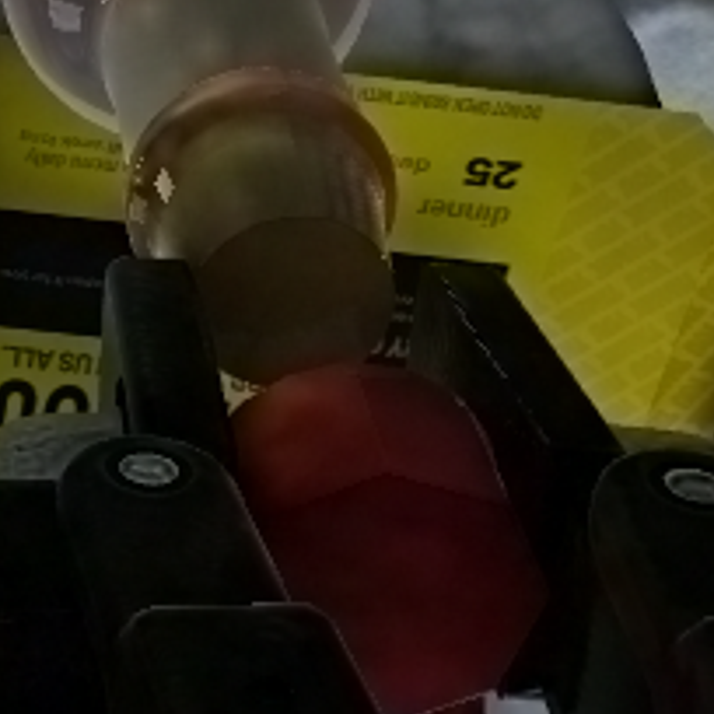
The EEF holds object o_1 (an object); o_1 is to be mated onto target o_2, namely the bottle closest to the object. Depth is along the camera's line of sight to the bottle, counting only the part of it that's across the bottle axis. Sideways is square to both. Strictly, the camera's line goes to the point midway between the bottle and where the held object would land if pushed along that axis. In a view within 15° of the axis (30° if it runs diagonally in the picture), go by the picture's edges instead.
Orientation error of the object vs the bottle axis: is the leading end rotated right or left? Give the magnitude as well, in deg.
0 deg

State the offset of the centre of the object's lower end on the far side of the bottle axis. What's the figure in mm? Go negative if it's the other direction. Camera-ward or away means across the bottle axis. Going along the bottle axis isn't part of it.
4.6

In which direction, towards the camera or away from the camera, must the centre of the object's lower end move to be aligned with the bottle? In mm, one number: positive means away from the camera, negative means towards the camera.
-4.6
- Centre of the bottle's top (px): (292, 305)
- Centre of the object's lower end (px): (343, 487)
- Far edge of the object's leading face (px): (378, 598)
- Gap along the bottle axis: 20.6 mm
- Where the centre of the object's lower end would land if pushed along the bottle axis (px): (301, 348)
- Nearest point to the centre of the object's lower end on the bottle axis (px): (334, 441)
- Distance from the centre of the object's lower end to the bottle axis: 4.6 mm
